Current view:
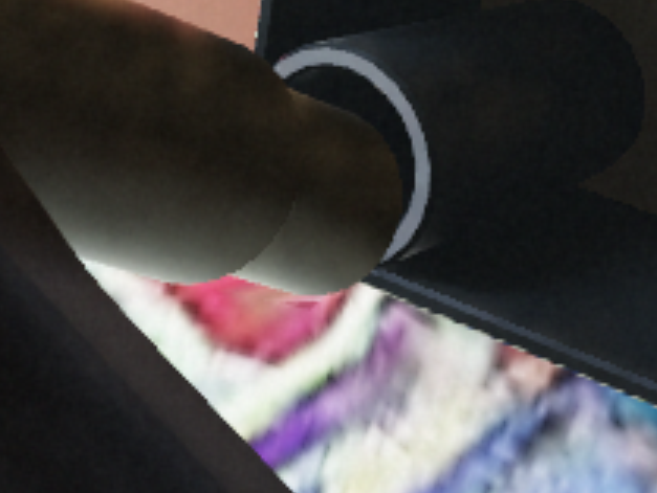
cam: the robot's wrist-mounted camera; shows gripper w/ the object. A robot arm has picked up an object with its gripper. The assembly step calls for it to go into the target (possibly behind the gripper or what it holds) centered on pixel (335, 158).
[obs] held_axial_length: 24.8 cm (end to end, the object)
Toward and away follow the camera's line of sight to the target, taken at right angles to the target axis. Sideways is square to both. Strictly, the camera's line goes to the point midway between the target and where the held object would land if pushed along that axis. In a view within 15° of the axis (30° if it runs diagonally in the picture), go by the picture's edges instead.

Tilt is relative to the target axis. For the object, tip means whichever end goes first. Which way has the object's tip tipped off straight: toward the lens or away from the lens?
Away from the lens, by 12°.
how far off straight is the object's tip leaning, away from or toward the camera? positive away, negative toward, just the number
+12°
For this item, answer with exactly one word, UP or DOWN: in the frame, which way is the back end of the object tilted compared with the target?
UP
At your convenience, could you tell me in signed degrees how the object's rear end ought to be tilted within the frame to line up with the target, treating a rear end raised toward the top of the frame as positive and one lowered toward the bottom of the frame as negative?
-18°
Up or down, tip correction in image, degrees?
Up 18°
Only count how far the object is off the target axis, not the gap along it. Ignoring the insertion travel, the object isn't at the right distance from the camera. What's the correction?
Move it farther from the camera.
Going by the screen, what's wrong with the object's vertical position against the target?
It's low
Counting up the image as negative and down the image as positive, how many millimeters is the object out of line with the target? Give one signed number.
+2.8 mm
